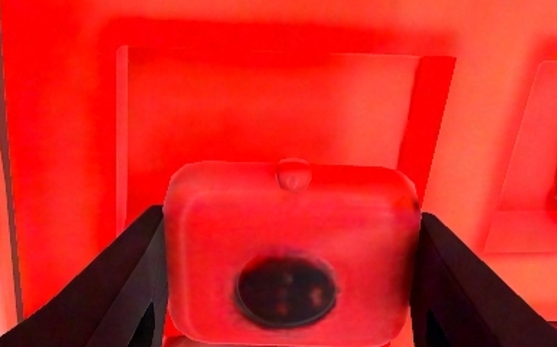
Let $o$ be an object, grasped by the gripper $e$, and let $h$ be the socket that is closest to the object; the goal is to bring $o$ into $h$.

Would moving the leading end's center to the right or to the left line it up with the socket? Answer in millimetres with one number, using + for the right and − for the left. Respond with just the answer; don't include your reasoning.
1.2
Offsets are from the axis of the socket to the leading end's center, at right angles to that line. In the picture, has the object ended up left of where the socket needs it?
Yes
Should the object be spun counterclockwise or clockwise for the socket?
Clockwise
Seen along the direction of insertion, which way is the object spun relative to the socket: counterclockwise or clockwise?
It's spun counterclockwise.
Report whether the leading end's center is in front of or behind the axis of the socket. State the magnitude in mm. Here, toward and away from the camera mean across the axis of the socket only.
behind, 5.1 mm
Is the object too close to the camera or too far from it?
Too far
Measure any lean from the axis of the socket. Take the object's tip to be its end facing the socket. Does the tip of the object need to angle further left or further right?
Further left
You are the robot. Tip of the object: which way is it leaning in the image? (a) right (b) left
a
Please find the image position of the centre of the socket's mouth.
(280, 161)
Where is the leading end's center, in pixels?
(290, 240)
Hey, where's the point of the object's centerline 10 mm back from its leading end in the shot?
(289, 286)
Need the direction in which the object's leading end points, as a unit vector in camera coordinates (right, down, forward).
[0.02, -0.41, 0.91]
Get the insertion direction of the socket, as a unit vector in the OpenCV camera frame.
[-0.14, -0.41, 0.90]
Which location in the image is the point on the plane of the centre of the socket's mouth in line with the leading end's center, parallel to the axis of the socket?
(278, 183)
